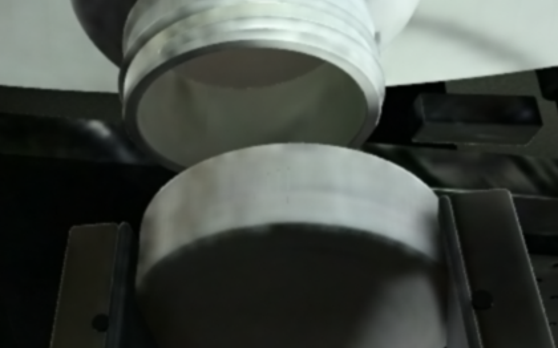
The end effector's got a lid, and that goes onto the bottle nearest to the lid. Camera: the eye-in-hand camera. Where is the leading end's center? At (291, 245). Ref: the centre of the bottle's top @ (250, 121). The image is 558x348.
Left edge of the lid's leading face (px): (142, 247)
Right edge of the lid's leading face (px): (448, 243)
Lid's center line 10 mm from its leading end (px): (293, 313)
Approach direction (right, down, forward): [0.01, -0.83, 0.55]
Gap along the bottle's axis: 15.7 mm
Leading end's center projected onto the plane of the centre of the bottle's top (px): (283, 145)
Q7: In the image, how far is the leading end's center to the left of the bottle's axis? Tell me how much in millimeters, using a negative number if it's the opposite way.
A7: -4.4
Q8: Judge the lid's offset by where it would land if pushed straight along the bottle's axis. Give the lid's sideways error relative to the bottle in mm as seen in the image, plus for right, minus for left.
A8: +4.4 mm
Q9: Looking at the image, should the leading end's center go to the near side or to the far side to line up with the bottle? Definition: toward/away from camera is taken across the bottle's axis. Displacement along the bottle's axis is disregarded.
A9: Near side
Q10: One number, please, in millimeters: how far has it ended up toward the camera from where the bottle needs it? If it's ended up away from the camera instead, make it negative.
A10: -6.5 mm
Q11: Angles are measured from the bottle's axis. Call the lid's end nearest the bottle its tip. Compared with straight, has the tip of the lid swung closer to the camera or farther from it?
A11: farther
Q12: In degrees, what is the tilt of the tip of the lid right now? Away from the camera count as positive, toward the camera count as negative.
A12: +10.8°
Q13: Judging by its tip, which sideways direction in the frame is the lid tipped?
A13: Right
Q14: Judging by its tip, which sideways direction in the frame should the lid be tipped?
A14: Left
